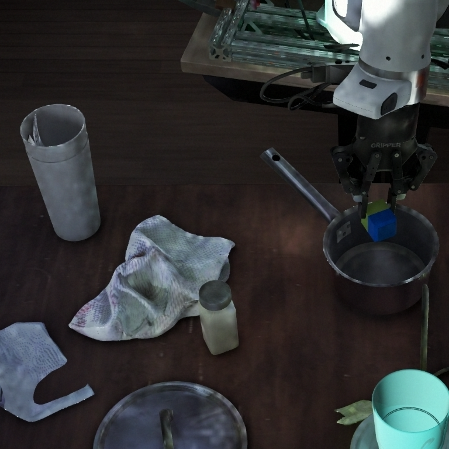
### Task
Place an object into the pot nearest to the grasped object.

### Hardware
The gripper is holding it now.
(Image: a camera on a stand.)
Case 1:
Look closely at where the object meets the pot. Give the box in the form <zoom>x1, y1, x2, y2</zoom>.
<zoom>259, 160, 449, 350</zoom>
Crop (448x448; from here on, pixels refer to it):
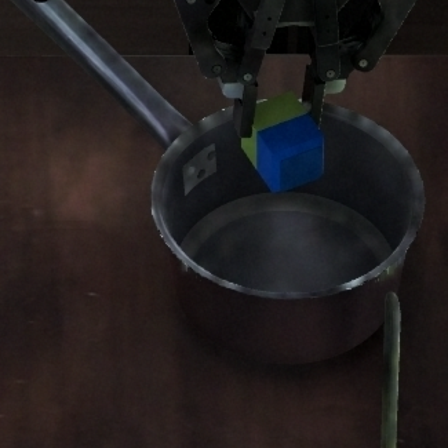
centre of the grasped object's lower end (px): (282, 161)
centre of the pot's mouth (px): (286, 195)
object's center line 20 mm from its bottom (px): (282, 137)
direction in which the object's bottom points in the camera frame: [0.09, 0.67, 0.73]
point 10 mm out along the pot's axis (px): (287, 183)
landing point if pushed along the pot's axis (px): (282, 184)

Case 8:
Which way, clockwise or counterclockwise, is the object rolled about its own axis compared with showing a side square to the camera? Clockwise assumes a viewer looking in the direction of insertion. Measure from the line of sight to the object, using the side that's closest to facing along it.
counterclockwise

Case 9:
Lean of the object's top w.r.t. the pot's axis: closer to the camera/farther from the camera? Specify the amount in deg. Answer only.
1° closer

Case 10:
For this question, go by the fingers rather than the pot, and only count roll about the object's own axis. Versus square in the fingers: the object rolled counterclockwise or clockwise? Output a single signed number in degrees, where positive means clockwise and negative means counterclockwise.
-16

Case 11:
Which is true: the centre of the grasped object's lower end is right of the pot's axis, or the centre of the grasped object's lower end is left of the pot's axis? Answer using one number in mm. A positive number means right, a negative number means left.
-2.7

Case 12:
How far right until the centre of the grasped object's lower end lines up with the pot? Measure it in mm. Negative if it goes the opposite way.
2.7

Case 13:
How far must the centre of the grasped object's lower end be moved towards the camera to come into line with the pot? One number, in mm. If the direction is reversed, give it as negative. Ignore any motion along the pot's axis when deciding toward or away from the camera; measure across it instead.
7.9

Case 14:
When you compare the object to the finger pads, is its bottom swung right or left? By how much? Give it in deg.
9° right
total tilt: 1°
